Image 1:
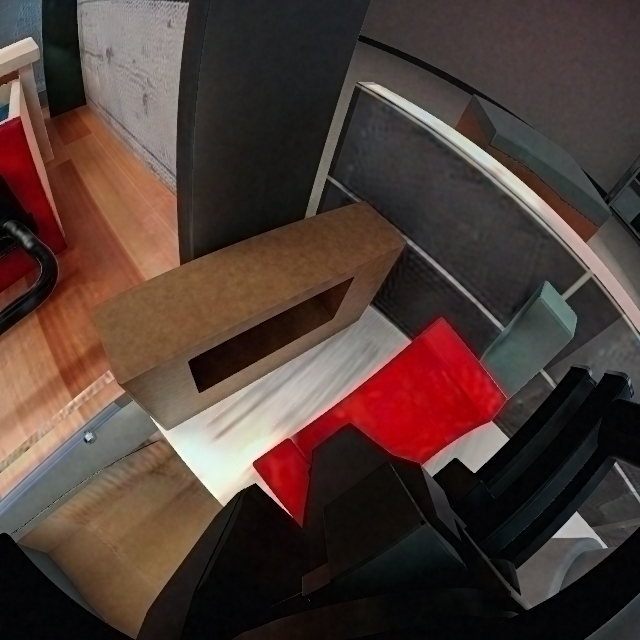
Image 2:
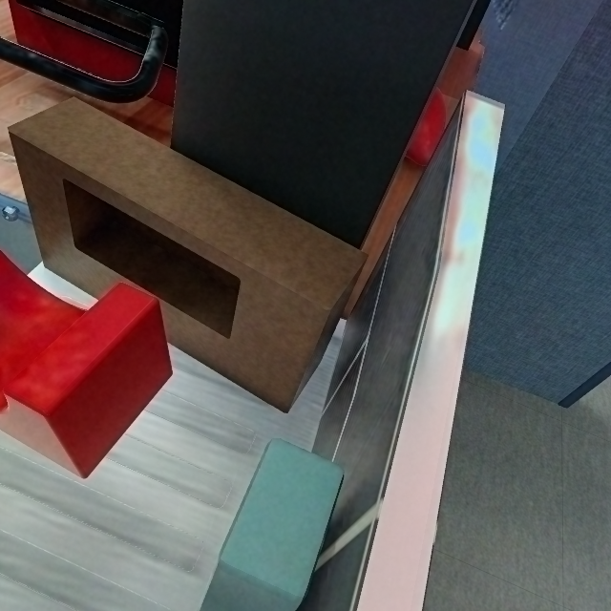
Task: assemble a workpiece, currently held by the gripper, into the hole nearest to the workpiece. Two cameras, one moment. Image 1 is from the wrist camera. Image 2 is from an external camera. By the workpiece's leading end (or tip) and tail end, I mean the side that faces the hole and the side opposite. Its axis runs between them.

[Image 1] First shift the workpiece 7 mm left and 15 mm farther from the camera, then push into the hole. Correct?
Not yet. Tilt the workpiece's tail end 2° closer to the camera, pivoting on its leading end. Turn it 7° clockwise, as seen from its tail end. Then make that move, and push it straight in.
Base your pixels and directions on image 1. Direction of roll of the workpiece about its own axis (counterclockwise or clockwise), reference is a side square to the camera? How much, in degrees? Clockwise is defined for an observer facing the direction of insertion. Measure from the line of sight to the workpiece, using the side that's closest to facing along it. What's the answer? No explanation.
clockwise, 18°
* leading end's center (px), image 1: (347, 394)
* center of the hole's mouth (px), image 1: (275, 335)
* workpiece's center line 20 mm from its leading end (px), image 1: (393, 451)
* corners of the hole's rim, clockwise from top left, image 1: (187, 361), (355, 275), (333, 318), (199, 393)
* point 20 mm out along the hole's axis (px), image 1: (309, 383)
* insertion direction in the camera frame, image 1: [-0.59, -0.75, 0.30]
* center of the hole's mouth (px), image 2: (149, 261)
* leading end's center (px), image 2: (61, 287)
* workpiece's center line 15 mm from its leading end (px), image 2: (9, 330)
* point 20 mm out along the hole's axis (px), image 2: (101, 302)
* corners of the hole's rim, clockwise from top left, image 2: (61, 176), (241, 279), (230, 340), (74, 247)
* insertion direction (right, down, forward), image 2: [0.46, -0.62, 0.64]
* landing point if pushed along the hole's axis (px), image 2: (148, 220)
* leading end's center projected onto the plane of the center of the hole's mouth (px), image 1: (282, 308)
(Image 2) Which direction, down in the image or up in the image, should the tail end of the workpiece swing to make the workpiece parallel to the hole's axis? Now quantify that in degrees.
up, 2°
